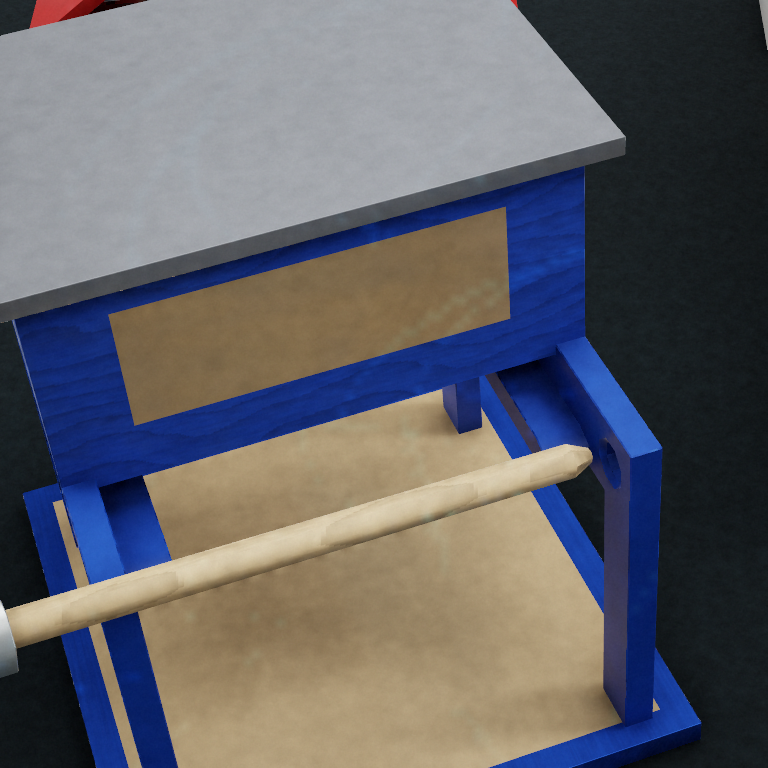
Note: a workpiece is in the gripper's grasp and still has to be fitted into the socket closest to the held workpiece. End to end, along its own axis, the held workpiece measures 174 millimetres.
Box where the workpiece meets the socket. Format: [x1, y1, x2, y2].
[440, 370, 620, 550]
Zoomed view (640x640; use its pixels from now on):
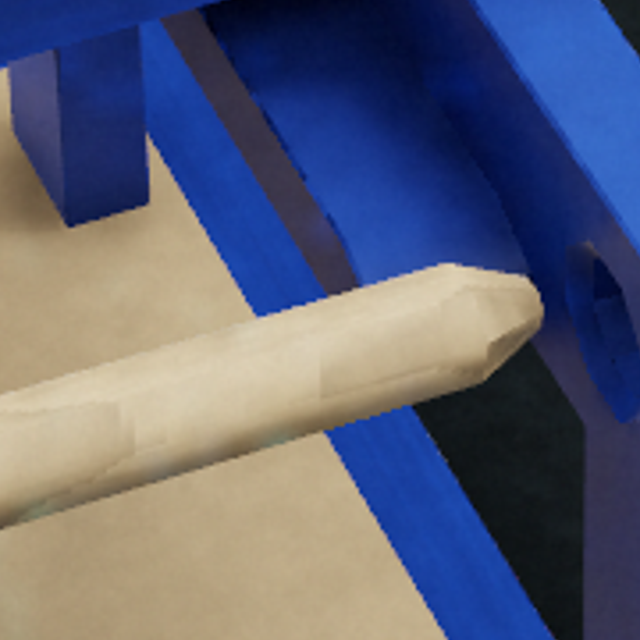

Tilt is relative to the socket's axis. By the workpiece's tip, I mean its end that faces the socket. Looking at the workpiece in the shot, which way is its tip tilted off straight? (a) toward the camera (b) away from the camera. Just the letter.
b

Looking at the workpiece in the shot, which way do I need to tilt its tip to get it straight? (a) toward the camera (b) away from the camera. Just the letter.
a

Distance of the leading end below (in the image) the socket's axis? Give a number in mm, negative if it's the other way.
-3.2

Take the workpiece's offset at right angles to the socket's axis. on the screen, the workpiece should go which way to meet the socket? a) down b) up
a

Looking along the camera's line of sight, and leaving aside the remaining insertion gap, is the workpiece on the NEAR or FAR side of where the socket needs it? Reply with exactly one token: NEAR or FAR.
FAR

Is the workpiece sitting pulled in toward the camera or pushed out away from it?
Pushed out away from the camera, 3.5 mm.

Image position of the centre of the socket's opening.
[606, 331]

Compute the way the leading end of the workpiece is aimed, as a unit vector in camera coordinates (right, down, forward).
[0.89, -0.24, 0.38]

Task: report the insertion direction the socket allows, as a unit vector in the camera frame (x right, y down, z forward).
[0.94, -0.28, 0.19]

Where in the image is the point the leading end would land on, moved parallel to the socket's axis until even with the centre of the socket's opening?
[576, 288]
